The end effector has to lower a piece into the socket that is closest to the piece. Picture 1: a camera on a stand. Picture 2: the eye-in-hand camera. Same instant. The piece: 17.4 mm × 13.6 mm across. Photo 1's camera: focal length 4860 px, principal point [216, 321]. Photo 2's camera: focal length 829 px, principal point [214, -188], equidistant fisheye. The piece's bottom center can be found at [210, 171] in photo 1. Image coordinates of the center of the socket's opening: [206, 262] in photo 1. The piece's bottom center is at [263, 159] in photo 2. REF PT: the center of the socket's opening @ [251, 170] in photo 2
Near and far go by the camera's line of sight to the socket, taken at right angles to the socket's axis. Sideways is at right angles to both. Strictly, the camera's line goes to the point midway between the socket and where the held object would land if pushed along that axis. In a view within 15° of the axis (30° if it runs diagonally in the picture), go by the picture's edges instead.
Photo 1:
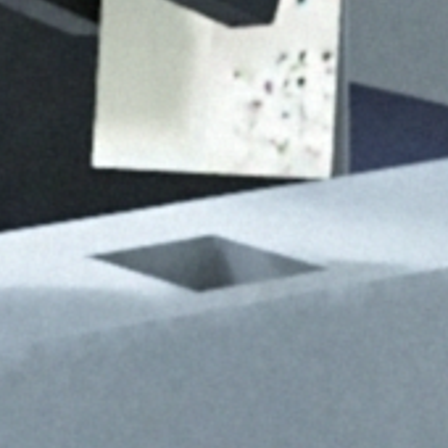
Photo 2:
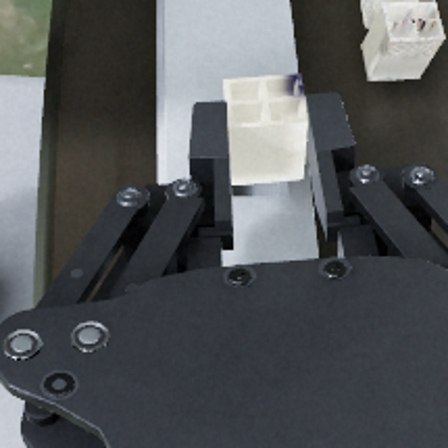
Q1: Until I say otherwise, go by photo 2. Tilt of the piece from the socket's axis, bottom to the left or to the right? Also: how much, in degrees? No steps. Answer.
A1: 11.4 degrees right
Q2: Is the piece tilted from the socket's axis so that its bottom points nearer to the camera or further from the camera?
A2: Nearer
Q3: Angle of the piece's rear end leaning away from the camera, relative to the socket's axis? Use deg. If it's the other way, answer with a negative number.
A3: +6.2
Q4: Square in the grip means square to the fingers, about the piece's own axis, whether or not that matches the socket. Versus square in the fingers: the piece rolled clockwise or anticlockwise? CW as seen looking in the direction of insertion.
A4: Anticlockwise
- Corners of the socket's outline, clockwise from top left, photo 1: [82, 256], [212, 233], [331, 269], [199, 293]
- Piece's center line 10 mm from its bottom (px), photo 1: [217, 57]
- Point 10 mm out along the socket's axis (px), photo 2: [257, 155]
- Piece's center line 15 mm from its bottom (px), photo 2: [264, 123]
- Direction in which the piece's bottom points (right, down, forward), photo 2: [0.02, 0.84, 0.55]
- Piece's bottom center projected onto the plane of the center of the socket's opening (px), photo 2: [257, 172]
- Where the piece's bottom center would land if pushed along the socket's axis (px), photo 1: [212, 266]
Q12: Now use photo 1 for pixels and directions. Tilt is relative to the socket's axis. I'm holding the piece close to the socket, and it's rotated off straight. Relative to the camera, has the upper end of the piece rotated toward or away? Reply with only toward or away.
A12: away
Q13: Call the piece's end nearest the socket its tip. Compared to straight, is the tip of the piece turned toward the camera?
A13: Yes
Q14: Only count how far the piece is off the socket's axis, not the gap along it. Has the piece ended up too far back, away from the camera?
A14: No
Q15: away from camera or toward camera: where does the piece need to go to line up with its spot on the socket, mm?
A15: away from camera, 1.6 mm
